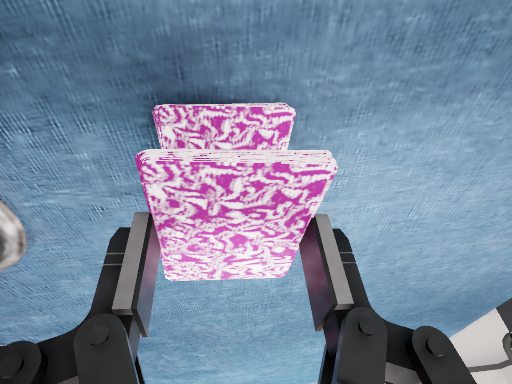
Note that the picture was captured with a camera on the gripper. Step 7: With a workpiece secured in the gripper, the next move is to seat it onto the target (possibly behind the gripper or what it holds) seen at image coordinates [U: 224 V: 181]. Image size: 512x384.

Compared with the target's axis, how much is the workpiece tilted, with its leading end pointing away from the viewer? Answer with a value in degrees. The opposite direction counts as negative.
-4

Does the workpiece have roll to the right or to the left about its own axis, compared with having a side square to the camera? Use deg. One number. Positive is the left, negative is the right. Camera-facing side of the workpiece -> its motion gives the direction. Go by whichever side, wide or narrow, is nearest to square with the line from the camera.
-4

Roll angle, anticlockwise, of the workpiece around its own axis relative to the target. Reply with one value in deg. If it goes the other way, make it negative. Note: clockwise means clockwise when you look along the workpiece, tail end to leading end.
0

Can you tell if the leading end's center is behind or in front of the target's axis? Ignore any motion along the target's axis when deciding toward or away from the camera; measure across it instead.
In front

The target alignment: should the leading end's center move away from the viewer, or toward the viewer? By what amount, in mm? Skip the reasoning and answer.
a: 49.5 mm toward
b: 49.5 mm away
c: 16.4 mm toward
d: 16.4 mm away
d
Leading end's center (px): (233, 225)
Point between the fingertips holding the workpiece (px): (233, 232)
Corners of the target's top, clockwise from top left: (154, 105), (295, 108), (268, 229), (174, 232)
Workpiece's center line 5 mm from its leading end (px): (233, 236)
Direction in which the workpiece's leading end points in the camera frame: [-0.08, -0.80, 0.59]
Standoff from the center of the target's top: 38.2 mm
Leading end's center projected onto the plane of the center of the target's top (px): (228, 158)
